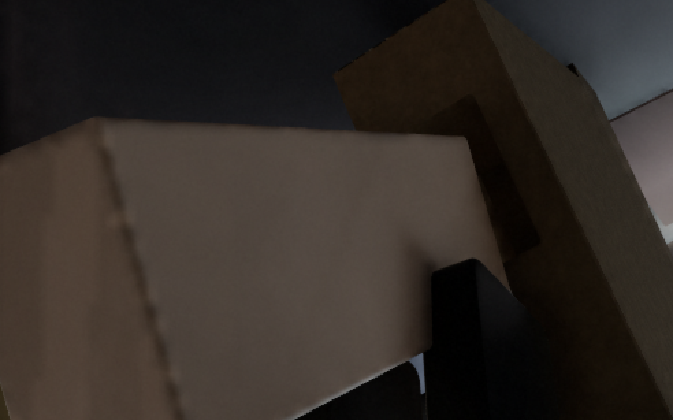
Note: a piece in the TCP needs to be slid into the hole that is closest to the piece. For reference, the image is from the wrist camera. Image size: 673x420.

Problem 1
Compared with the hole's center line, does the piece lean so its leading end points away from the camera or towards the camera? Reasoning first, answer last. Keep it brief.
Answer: Leading end at (443, 234)
50 mm back along its center line: (255, 276)
If it were straight, that would be at (227, 192)
The difference has a component of 42.5 px towards the camera
At about 8.8 px/mm, that's 42.5 / 8.8 = 4.8 mm
Its back end leans asin(4.8 / 50) = 6° that way, so its leading end points away from the camera
So: away
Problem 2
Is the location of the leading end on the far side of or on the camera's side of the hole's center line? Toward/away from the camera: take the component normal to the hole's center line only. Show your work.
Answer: Leading end at (443, 234), hole at (462, 190)
Gap along the axis ≈ 6.5 mm
Pushed straight in, it lands at (461, 237)
Its miss has a component of 11.0 px towards the camera
Scale that way ≈ 6.18 px/mm
Offset = 11.0 / 6.18 = 1.8 mm
So: camera's side
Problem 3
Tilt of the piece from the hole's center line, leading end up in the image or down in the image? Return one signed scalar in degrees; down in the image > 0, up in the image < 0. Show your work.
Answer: Leading end at (443, 234)
50 mm back along its center line: (255, 276)
If it were straight, that would be at (227, 192)
The difference has a component of 72.8 px down in the image
At about 10.66 px/mm, that's 72.8 / 10.66 = 6.8 mm
Its back end leans asin(6.8 / 50) = 8° that way, so its leading end points up in the image
So: -8
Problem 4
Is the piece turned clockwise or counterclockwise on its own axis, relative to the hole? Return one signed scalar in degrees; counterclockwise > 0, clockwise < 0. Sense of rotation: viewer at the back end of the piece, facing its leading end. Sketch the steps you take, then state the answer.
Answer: Across its leading end, its midline runs from (419, 151) to (467, 317)
Matched to the hole, that would run from (405, 158) to (483, 312)
So it's rolled about 12° clockwise
So: -12
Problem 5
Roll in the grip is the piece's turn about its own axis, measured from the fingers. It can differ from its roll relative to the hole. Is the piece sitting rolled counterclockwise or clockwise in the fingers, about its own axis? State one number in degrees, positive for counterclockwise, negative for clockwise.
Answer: -3
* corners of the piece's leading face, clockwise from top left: (374, 166), (466, 135), (516, 305), (421, 330)
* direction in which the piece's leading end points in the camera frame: [0.36, -0.09, 0.93]
